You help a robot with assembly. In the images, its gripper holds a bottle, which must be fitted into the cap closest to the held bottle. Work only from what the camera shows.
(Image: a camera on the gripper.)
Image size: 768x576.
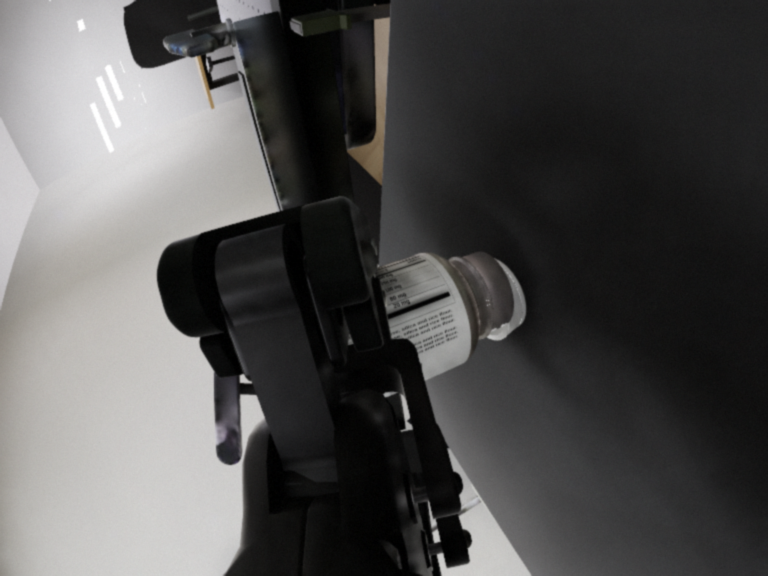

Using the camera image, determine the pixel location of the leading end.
(489, 289)

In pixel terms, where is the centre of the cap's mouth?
(480, 303)

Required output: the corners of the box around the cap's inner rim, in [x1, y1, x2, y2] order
[459, 270, 504, 335]

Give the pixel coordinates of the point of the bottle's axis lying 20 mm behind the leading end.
(451, 304)

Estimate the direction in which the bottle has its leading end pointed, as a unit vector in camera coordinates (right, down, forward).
[0.91, -0.31, 0.28]

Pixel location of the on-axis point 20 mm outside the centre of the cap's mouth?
(447, 320)

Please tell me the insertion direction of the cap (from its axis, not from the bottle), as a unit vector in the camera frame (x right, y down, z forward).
[0.87, -0.40, 0.28]

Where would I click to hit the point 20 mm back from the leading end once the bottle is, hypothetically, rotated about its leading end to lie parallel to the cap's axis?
(453, 308)

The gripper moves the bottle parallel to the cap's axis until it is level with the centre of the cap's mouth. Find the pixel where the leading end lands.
(493, 287)

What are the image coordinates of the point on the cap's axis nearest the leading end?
(477, 305)

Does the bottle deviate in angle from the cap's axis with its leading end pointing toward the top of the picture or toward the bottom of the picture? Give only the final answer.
down

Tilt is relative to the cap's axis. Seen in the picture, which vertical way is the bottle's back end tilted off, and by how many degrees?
Up, 5°

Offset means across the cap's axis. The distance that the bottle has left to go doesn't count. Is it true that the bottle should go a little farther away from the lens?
Yes

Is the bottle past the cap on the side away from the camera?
No

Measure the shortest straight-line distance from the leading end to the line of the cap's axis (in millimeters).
18
